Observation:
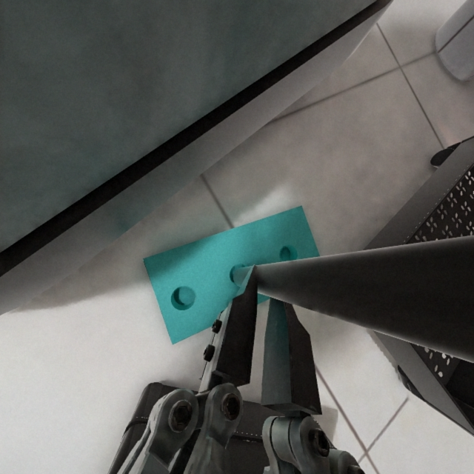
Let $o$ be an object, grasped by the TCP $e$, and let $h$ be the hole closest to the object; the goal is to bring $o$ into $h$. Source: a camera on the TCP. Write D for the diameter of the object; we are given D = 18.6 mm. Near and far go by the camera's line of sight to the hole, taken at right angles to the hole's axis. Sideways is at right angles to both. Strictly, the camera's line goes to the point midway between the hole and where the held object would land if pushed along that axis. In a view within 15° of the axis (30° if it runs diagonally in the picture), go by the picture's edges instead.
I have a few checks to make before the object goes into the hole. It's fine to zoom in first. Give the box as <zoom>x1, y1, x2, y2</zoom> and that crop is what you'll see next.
<zoom>210, 220, 310, 320</zoom>
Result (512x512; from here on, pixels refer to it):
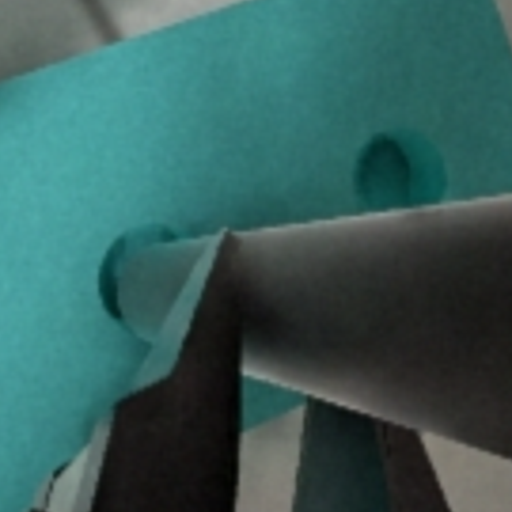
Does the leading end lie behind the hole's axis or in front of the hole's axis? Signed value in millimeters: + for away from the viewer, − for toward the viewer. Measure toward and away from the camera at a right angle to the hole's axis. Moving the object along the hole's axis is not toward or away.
+0.9
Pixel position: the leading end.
(165, 293)
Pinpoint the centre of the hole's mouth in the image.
(153, 279)
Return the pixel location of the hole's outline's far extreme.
(199, 308)
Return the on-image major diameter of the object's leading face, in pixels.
102
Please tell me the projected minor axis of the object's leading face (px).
95
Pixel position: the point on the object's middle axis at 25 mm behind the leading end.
(206, 297)
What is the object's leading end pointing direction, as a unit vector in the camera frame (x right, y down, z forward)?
[-0.23, 0.22, 0.95]
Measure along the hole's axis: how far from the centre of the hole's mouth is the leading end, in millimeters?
Unclear from this far: about 1 to 19 mm. A closer look would settle it.
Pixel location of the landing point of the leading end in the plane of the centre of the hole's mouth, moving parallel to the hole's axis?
(154, 286)
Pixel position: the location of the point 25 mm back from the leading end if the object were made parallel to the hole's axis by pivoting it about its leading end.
(203, 317)
